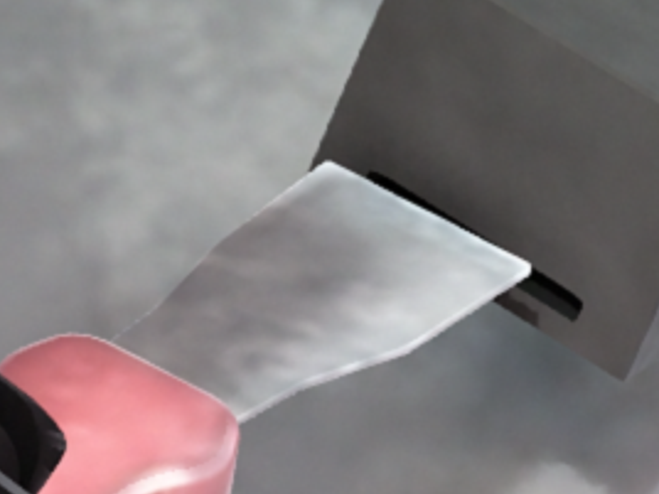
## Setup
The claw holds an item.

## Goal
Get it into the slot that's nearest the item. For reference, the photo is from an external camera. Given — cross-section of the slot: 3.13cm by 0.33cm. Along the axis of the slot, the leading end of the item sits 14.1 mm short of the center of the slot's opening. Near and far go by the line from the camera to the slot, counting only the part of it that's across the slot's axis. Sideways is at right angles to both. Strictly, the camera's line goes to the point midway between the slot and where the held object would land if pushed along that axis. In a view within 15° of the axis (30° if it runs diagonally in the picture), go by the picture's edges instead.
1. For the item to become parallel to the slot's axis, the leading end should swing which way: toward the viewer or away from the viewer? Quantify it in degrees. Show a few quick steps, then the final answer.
Leading end at (430, 214)
50 mm back along its center line: (189, 381)
If it were straight, that would be at (222, 324)
The difference has a component of 59.7 px away from the viewer
At about 7.69 px/mm, that's 59.7 / 7.69 = 7.8 mm
Its tail end leans asin(7.8 / 50) = 9° that way, so its leading end points toward the viewer
So: away, 9°
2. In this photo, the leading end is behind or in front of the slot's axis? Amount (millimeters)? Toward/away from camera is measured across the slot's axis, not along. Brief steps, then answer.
Leading end at (430, 214), slot at (472, 244)
Gap along the axis ≈ 14.1 mm
Pushed straight in, it lands at (484, 186)
Its miss has a component of 38.3 px toward the viewer
Scale that way ≈ 7.27 px/mm
Offset = 38.3 / 7.27 = 5.3 mm
So: in front, 5.3 mm
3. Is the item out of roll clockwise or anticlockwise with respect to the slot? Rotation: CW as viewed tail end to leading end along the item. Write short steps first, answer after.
Across its leading end, its midline runs from (328, 164) to (534, 266)
Matched to the slot, that would run from (332, 151) to (530, 278)
So it's rolled about 7° anticlockwise
So: anticlockwise
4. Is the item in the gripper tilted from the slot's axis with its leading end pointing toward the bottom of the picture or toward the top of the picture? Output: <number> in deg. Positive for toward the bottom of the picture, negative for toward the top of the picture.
-4
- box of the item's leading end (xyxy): [327, 159, 535, 270]
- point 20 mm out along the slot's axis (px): (395, 286)
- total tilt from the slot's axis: 10°
